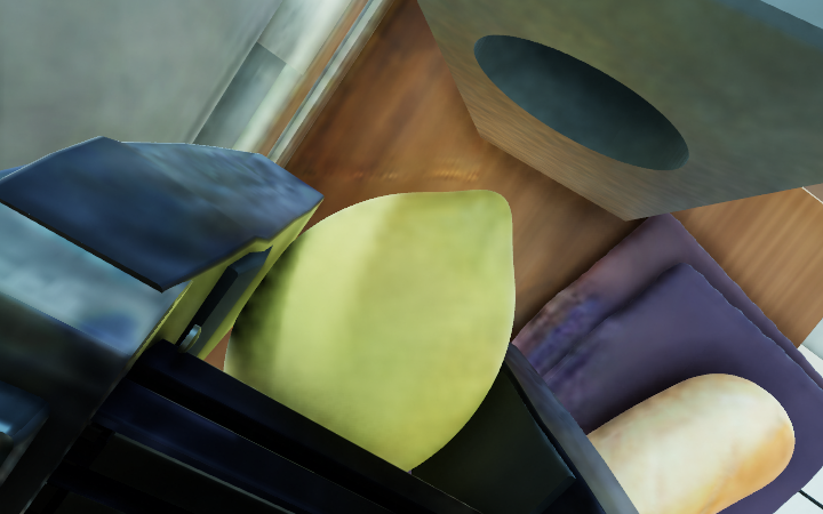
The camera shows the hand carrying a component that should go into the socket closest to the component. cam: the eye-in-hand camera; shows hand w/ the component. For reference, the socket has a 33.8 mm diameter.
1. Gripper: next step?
Tilt the component's rear end 11.3 degrees right and 6.4 degrees towards the camera, pivoting on its leading end. Shift the component 2 mm right and 2 mm towards the camera. Then push it straight in.

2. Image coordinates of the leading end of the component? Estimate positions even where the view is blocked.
(503, 196)

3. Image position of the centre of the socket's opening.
(574, 109)

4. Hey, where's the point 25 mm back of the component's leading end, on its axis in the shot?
(397, 309)

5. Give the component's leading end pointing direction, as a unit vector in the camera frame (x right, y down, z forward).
[0.66, -0.72, -0.23]

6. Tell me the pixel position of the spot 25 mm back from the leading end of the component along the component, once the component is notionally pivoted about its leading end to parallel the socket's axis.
(418, 333)

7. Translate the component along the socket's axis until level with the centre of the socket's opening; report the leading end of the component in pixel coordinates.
(559, 105)
